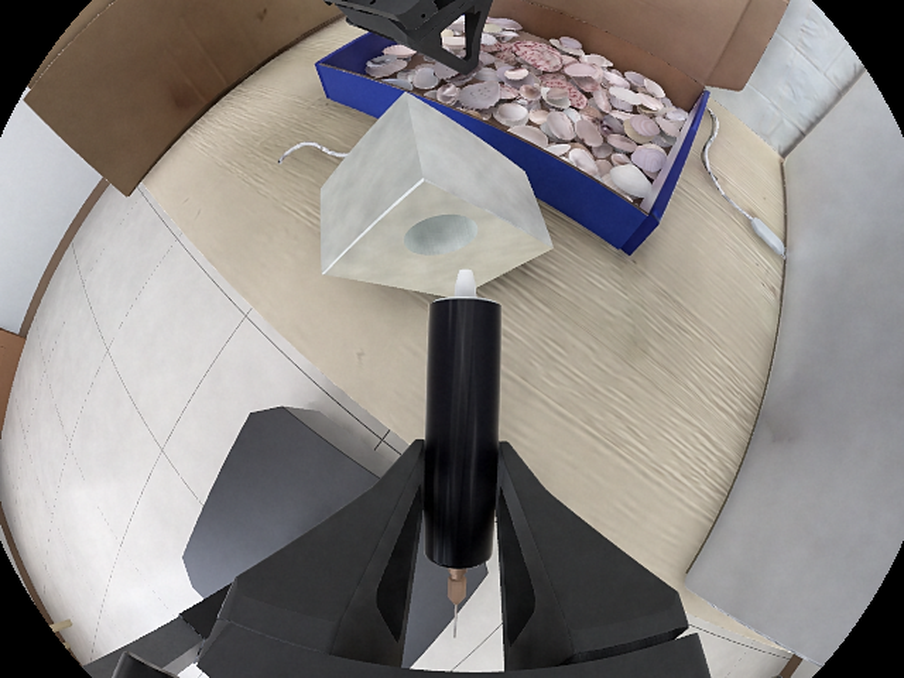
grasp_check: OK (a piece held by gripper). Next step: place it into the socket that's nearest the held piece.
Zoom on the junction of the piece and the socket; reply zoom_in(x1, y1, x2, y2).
zoom_in(160, 120, 640, 600)
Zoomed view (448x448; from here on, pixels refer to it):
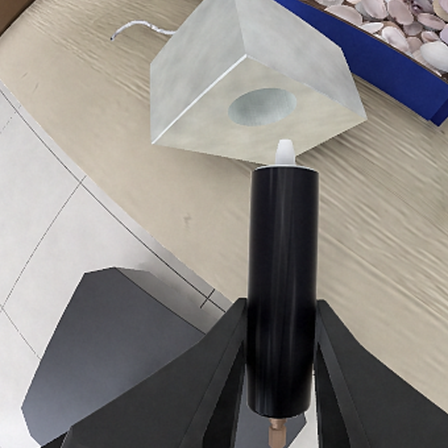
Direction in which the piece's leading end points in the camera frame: [0.02, -1.00, 0.10]
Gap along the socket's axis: 16 mm
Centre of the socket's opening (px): [262, 108]

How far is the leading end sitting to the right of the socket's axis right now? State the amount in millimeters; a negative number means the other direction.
6

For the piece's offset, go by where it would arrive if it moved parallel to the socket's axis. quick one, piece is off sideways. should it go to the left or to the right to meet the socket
to the left
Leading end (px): [285, 141]
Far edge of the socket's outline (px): [266, 124]

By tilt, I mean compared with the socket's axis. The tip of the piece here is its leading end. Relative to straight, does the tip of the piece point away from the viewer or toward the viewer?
toward

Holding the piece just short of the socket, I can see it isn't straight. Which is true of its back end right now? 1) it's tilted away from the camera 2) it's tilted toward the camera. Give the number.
1
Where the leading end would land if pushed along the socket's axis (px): [276, 103]
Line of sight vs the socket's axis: 58.7°

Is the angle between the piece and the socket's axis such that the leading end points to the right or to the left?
Right

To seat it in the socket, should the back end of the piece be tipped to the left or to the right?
right
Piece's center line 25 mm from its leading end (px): [284, 211]
